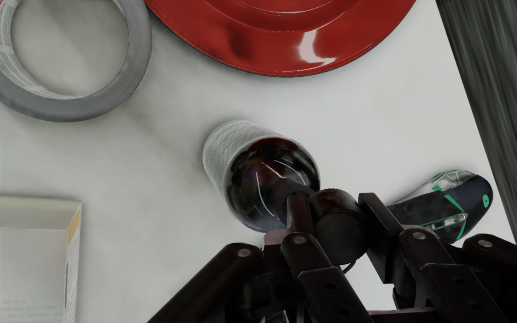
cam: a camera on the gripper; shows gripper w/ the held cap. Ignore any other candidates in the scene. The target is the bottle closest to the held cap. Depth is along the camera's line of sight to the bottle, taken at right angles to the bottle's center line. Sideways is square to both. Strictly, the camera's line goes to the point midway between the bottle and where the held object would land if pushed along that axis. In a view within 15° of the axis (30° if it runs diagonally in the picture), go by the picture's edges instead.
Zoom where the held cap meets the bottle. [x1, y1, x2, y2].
[250, 120, 380, 250]
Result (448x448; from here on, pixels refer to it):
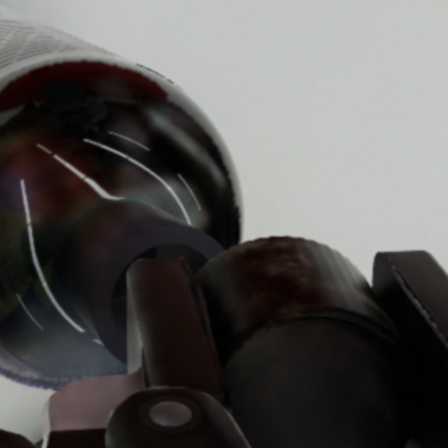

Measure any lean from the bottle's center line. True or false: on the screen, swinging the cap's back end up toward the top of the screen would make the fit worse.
False

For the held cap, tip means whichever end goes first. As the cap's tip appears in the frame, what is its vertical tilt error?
Tip tilted up
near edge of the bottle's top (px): [111, 255]

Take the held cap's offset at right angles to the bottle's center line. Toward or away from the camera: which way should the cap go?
Toward the camera
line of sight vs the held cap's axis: 31°
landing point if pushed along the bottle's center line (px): [210, 279]
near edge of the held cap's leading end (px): [201, 264]

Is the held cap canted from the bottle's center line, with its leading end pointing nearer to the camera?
no

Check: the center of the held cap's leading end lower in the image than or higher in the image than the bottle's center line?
higher

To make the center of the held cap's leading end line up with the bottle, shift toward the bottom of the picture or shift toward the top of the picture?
down
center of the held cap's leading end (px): [273, 327]
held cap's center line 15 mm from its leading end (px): [299, 388]
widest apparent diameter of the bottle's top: 155 px
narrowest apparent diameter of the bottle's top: 135 px
